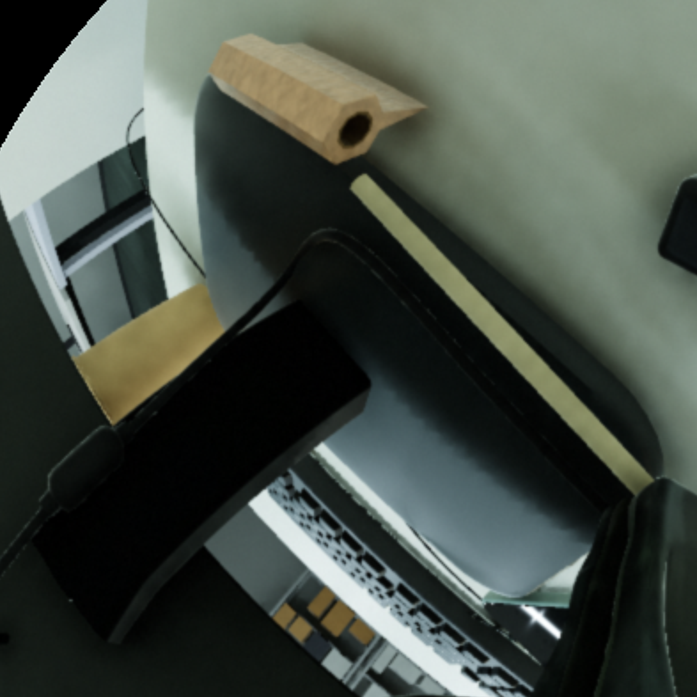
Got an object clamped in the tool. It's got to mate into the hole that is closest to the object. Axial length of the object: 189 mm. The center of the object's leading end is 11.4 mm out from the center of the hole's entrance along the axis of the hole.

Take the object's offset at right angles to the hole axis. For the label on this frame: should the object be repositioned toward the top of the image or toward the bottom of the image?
Top

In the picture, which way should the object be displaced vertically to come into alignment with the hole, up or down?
Up

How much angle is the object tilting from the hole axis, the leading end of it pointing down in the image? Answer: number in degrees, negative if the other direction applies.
-10

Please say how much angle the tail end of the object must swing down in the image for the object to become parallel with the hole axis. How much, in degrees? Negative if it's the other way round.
-10

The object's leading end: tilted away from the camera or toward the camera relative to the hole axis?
Toward

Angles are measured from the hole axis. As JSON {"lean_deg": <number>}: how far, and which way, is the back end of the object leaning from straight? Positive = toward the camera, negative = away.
{"lean_deg": -10}
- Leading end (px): x=359, y=182
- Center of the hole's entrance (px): x=355, y=130
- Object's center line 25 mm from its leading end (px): x=433, y=261
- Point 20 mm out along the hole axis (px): x=413, y=166
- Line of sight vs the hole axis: 46 degrees
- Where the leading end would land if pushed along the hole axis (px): x=328, y=161
